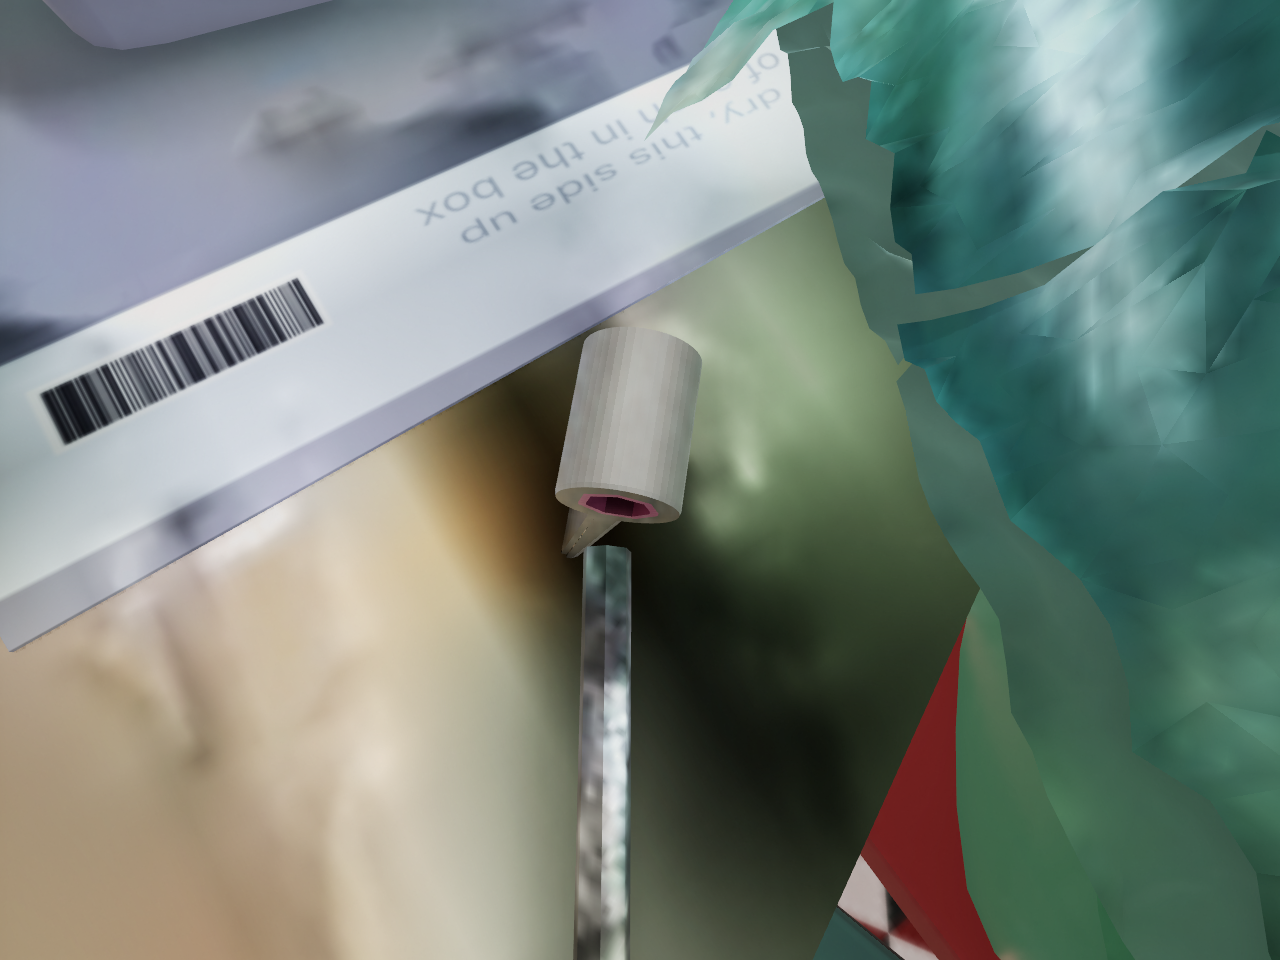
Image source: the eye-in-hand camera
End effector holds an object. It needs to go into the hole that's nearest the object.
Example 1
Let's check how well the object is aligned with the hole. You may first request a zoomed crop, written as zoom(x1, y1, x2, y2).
zoom(410, 420, 780, 790)
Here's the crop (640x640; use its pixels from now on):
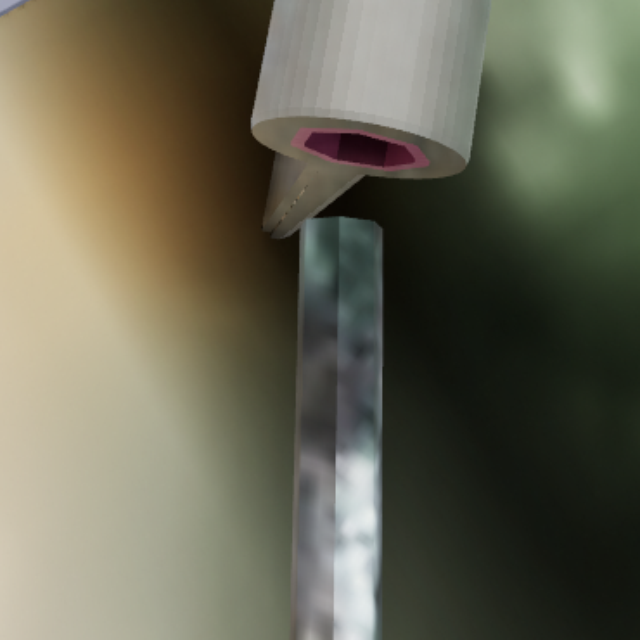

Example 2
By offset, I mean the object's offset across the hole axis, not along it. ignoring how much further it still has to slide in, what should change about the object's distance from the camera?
make it closer

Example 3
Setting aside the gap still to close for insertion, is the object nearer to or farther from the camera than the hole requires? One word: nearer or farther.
farther

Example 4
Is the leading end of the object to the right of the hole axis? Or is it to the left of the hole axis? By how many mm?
left, 0.4 mm

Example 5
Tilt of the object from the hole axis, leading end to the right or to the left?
left

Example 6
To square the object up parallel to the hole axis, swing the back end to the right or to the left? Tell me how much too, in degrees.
left, 8°

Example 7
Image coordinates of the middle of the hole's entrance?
x=358, y=149

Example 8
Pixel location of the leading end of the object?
x=341, y=224

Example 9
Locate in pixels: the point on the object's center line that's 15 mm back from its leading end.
x=337, y=424

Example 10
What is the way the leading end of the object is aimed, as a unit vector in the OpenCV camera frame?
[0.01, -0.96, 0.27]

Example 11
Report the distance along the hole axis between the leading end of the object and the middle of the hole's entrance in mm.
5.0 mm

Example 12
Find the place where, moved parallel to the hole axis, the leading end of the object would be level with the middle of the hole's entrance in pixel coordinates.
x=351, y=161
